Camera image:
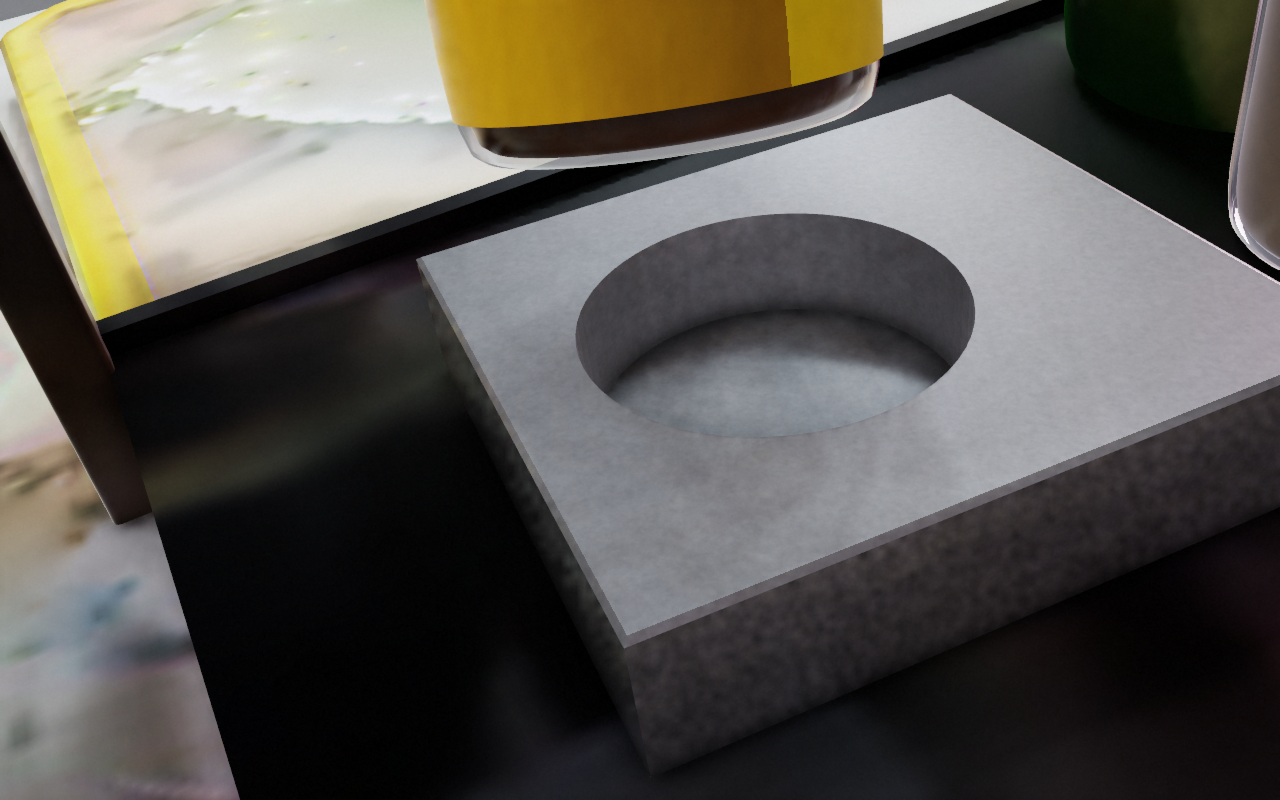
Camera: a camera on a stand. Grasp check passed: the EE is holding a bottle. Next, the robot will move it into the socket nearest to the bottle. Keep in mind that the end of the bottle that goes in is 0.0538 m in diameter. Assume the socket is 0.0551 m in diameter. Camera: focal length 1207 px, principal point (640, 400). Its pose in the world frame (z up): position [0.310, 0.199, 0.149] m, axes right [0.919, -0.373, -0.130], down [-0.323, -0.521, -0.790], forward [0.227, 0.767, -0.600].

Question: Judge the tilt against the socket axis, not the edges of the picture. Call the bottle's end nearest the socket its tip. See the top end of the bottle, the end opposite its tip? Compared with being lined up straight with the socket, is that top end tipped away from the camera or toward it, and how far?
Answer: Away from the camera, 17 degrees.
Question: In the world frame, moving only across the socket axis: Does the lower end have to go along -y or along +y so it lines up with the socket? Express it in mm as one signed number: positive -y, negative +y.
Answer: 2.9
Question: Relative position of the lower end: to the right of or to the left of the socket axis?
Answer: left
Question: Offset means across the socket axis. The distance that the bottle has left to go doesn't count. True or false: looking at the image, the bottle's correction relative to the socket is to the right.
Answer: True
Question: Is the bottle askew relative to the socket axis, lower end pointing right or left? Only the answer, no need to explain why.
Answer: right
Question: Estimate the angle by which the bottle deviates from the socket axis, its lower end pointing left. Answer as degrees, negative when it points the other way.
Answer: -2
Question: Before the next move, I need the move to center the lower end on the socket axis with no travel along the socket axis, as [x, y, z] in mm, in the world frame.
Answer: [10.2, -2.9, 0.0]
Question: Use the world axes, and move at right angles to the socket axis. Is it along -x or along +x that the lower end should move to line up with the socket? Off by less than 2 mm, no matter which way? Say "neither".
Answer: +x
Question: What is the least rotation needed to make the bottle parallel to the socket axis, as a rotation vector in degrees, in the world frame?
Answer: [16, -5, 0]
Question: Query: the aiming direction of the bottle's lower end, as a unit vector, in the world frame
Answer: [-0.08, -0.28, -0.96]
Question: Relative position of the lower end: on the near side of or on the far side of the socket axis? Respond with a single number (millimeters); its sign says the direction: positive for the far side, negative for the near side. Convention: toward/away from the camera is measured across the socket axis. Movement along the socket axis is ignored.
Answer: -1.2
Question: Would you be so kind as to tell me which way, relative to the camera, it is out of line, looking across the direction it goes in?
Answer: Toward the camera
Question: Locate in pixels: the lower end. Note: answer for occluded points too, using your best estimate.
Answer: (671, 129)
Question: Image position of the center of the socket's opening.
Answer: (770, 311)
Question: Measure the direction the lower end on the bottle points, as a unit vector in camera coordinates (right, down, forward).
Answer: [0.15, 0.93, 0.34]
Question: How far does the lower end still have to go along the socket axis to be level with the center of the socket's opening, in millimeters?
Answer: 29.4 mm
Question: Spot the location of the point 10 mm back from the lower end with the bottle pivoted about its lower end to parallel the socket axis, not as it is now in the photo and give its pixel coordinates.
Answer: (662, 51)
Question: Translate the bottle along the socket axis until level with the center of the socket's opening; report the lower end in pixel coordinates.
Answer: (695, 323)
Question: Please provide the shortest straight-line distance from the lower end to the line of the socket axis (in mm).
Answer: 10.6
